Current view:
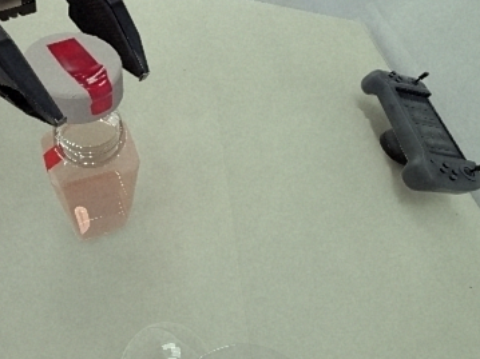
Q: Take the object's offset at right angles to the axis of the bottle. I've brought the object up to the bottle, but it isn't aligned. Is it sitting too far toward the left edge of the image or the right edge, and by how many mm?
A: The left edge, 3 mm
